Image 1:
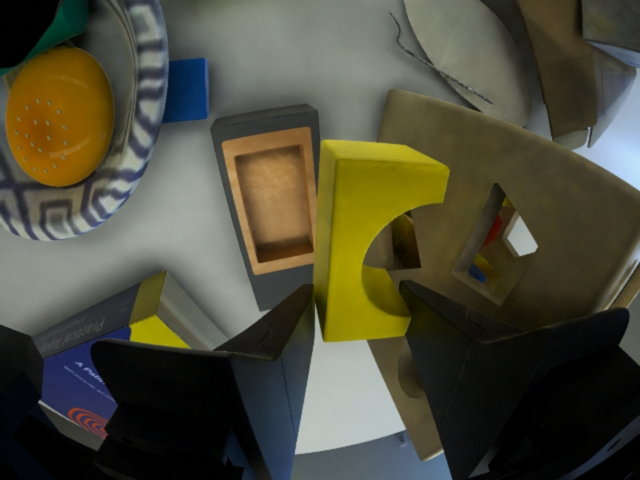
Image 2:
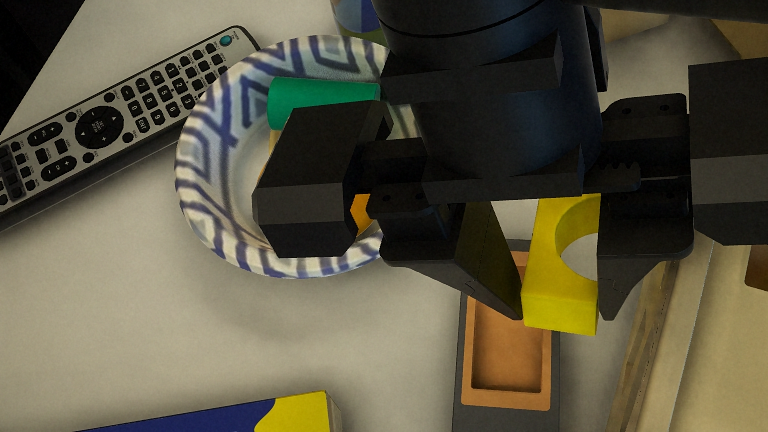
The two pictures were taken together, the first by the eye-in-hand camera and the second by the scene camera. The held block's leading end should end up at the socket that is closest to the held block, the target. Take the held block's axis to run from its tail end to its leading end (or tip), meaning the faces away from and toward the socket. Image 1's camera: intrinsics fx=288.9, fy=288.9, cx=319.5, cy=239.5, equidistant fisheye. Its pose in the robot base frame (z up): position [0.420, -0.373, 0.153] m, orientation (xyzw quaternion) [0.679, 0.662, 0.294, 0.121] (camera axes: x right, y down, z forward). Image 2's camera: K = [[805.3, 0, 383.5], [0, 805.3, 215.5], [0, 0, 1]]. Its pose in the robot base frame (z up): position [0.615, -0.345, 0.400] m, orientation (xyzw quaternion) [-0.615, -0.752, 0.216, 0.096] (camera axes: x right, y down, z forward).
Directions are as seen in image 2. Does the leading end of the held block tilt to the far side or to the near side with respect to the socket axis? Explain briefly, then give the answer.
If it were straight, the held block would be seen about 23° from end-on
It's seen about 29° from end-on
Its tail end leans 29 - 23 = 6° to the far side, so its leading end points to the near side
Final answer: near side
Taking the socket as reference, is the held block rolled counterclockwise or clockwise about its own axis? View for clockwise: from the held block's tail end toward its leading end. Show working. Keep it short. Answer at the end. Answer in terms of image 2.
Across its leading end, its midline runs from (535, 264) to (605, 273)
Matched to the socket, that would run from (535, 268) to (605, 268)
So it's rolled about 8° clockwise
Final answer: clockwise
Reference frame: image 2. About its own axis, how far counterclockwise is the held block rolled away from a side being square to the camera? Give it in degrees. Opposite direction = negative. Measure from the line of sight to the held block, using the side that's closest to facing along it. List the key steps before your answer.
Across its leading end, its midline runs from (535, 264) to (605, 273)
Square to the camera, that would run from (535, 270) to (605, 267)
So it's rolled about 12° clockwise
Final answer: -12
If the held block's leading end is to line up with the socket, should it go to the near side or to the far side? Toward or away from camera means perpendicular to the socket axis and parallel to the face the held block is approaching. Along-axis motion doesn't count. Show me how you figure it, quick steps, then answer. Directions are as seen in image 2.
Image 2: leading end at (570, 268), socket at (508, 326)
Image 1: leading end at (356, 223), socket at (277, 209)
Let g be the gap along the axis, d the offset away from image 2's camera, and s the offset to the right in image 2
s ≈ 23.9 mm
In image 2 it looks 26.4 mm out along the axis: 0.32 g + 0.94 d - 0.09 s = 26.4
In image 1 it looks 11.7 mm out along the axis: 0.48 g - 0.87 d + 0.15 s = 11.7
Solving: g = 44.5 mm, d = 15.2 mm
Final answer: near side
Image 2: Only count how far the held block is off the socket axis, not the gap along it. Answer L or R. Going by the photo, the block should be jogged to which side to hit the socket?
L
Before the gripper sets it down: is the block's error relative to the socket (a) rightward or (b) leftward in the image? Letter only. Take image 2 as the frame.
a
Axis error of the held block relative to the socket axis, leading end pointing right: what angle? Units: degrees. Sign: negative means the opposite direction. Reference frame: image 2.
+7
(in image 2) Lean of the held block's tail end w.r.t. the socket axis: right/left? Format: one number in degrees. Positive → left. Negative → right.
+7
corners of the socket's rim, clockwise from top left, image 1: (232, 156), (303, 143), (314, 252), (258, 263)
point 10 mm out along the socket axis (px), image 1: (280, 219)
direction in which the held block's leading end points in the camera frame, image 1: [-0.12, -0.49, 0.86]
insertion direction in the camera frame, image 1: [-0.24, -0.55, 0.80]
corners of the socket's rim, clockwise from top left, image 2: (477, 263), (544, 267), (541, 393), (470, 388)
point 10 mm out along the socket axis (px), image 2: (508, 319)
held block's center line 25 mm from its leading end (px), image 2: (568, 239)
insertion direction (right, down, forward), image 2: [0.12, 0.44, 0.89]
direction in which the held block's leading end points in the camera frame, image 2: [0.22, 0.53, 0.82]
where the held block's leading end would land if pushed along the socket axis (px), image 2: (562, 304)
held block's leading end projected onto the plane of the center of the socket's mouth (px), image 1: (325, 177)
